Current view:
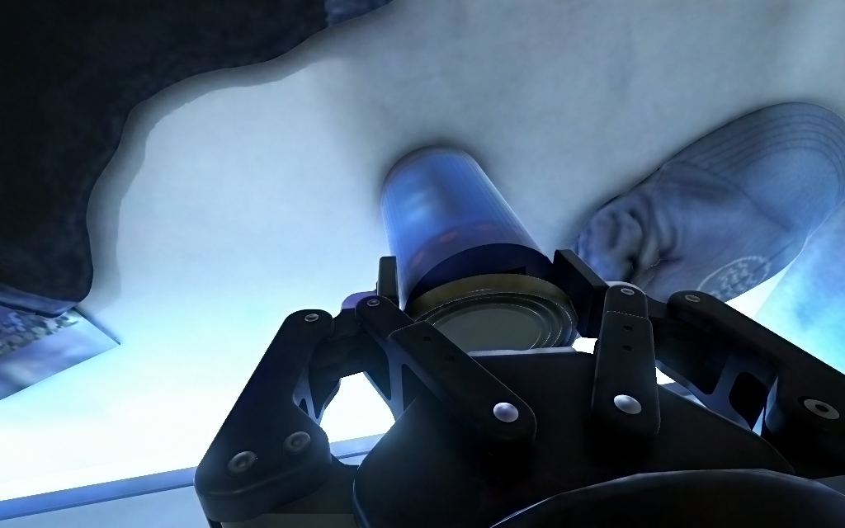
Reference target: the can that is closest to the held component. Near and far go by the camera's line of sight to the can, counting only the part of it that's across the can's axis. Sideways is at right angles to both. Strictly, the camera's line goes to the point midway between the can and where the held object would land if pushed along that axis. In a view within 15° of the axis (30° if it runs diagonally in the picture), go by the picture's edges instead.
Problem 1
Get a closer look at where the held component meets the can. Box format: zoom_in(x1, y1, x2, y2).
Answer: zoom_in(330, 80, 680, 430)
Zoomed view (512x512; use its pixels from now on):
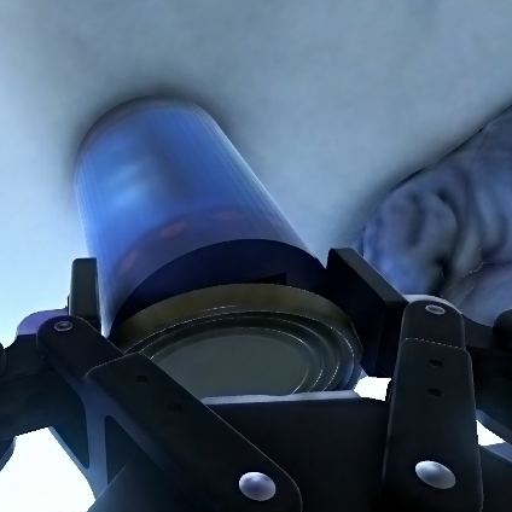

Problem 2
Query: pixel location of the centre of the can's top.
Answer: (224, 336)

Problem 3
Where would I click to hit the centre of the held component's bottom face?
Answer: (222, 369)

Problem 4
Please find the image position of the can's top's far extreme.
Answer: (250, 400)

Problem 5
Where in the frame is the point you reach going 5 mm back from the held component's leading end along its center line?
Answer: (225, 384)

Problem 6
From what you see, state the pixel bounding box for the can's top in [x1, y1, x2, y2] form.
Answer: [107, 239, 336, 412]

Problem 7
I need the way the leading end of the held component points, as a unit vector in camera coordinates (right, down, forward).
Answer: [-0.07, -0.73, 0.68]

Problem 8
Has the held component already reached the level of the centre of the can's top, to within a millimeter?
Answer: no

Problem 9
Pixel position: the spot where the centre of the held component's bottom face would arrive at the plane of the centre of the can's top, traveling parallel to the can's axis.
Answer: (207, 333)

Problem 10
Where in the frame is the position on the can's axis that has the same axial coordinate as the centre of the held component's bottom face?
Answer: (239, 373)

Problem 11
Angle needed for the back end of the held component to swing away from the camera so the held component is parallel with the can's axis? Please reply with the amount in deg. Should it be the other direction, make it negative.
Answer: -6

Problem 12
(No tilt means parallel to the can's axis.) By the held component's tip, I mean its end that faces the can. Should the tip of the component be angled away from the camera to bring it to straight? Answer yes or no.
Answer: yes

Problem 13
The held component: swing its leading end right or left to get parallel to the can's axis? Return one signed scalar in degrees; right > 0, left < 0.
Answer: -9

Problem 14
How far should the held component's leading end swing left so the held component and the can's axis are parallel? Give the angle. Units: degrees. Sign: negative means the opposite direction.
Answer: +9

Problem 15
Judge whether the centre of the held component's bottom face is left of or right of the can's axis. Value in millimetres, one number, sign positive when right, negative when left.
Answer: -4

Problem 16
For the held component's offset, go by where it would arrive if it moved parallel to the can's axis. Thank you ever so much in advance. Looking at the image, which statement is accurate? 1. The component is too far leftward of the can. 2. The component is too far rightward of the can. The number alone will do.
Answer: 1

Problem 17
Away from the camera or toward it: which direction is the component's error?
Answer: Toward the camera.

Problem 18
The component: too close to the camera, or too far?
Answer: Too close
